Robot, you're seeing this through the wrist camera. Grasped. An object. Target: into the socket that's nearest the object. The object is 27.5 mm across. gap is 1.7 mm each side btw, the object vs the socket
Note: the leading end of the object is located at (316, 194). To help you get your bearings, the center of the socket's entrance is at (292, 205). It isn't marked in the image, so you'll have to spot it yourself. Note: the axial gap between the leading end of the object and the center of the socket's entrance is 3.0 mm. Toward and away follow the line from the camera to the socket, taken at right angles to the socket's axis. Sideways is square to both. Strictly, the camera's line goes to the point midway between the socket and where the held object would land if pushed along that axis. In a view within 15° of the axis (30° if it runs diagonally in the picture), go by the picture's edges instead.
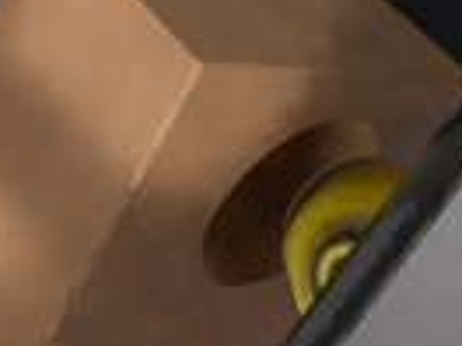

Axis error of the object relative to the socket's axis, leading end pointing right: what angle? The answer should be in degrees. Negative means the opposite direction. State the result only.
-3.7
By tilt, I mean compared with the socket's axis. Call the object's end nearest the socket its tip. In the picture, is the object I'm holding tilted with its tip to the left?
Yes
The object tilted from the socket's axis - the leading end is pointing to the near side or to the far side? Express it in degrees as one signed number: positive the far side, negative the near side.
-6.9
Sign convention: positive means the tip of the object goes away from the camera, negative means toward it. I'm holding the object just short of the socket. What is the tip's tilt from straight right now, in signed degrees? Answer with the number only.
-6.9
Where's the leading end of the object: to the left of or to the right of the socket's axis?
right
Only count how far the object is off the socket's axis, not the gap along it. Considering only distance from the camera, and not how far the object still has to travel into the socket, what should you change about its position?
Move it farther from the camera
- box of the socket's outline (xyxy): [200, 118, 377, 287]
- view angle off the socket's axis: 62.4°
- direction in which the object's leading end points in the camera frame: [-0.67, -0.60, 0.43]
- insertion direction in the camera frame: [-0.59, -0.60, 0.54]
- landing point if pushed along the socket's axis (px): (303, 181)
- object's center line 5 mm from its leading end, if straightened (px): (338, 218)
